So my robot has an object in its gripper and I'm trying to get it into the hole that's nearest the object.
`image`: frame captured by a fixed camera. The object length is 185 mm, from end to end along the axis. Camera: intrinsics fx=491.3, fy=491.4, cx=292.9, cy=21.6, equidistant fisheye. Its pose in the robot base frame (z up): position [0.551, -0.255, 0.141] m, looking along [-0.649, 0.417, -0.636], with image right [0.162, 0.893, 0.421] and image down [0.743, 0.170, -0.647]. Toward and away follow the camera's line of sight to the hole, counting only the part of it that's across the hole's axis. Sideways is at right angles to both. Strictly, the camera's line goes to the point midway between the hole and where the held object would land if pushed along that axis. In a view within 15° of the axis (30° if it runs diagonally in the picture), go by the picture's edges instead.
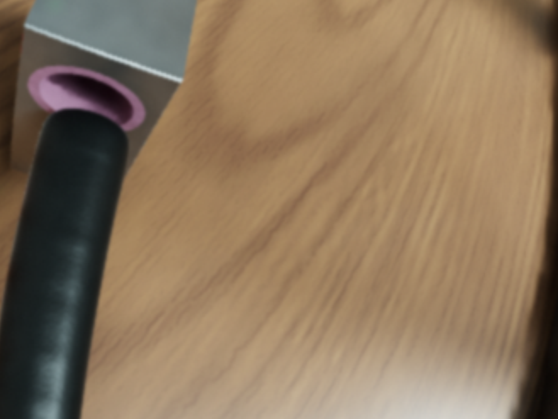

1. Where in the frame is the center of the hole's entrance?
(85, 101)

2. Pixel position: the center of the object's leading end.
(90, 123)

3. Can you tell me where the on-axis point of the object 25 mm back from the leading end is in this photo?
(63, 231)

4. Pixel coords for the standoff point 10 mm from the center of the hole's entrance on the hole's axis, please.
(74, 141)

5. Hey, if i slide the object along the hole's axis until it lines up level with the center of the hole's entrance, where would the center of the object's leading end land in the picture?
(93, 111)

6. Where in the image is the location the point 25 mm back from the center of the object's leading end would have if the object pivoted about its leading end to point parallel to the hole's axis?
(64, 231)

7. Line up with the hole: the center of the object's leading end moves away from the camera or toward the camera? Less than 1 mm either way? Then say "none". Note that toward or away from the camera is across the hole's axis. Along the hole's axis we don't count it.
toward

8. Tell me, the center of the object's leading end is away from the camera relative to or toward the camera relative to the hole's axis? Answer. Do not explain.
away

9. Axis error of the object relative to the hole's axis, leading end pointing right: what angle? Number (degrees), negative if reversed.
0

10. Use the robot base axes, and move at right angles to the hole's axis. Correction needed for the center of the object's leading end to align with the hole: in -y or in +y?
-y

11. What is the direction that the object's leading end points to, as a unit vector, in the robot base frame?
[-0.99, 0.17, -0.02]

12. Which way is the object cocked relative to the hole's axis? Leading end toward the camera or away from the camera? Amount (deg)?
1° away

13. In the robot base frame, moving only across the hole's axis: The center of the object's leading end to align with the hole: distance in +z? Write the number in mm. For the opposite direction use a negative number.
+3.0

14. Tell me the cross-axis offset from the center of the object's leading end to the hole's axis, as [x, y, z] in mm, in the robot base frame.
[-0.3, -2.1, 3.0]

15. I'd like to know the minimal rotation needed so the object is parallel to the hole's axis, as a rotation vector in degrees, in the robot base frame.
[0, 1, 0]
